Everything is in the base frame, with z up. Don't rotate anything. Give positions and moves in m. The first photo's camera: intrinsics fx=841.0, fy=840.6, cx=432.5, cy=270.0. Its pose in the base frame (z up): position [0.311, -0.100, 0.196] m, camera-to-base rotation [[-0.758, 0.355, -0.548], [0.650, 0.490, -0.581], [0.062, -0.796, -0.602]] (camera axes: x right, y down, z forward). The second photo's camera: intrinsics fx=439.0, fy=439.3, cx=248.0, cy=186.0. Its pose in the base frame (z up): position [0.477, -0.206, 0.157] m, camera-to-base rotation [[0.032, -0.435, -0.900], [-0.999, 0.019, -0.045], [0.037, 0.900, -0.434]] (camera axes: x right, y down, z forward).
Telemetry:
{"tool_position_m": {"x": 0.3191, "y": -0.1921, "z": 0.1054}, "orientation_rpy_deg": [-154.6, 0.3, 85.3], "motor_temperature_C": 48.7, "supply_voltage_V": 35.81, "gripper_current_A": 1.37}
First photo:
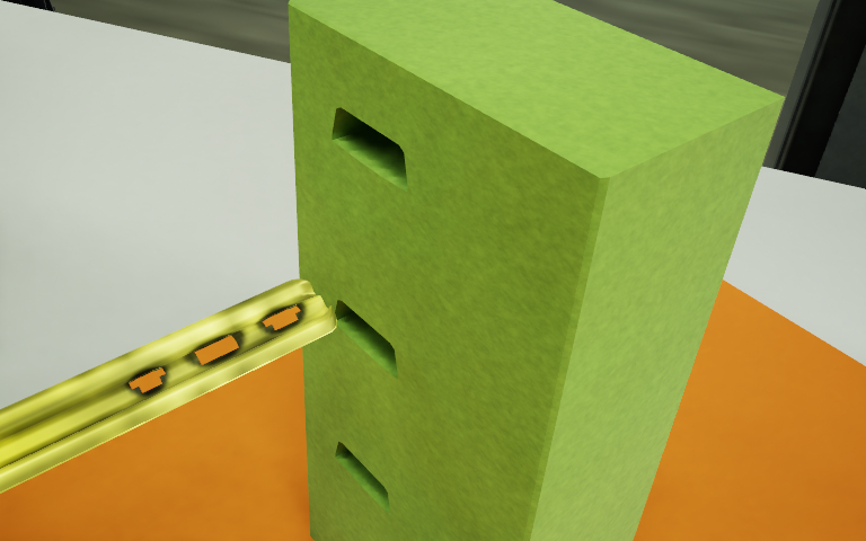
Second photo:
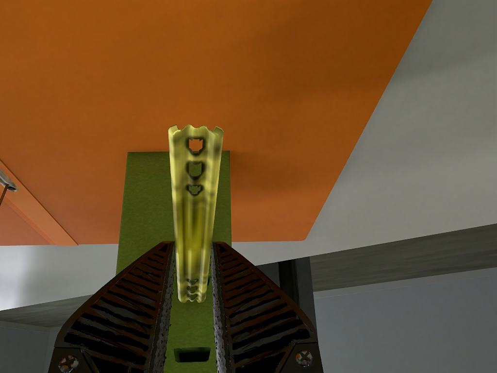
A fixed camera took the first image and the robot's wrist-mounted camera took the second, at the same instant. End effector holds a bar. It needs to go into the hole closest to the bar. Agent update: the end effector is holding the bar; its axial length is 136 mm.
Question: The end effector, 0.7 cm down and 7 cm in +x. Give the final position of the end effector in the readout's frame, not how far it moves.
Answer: {"x": 0.3891, "y": -0.1921, "z": 0.0984}
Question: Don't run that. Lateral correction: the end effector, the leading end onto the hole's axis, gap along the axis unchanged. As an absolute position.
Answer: {"x": 0.3191, "y": -0.1919, "z": 0.0929}
